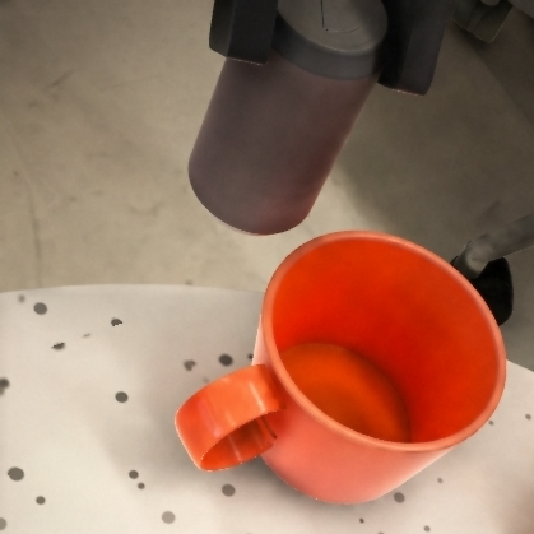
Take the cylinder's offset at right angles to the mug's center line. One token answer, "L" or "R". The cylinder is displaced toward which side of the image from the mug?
L

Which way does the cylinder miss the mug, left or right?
left

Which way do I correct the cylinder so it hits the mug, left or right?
right

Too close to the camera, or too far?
Too far.
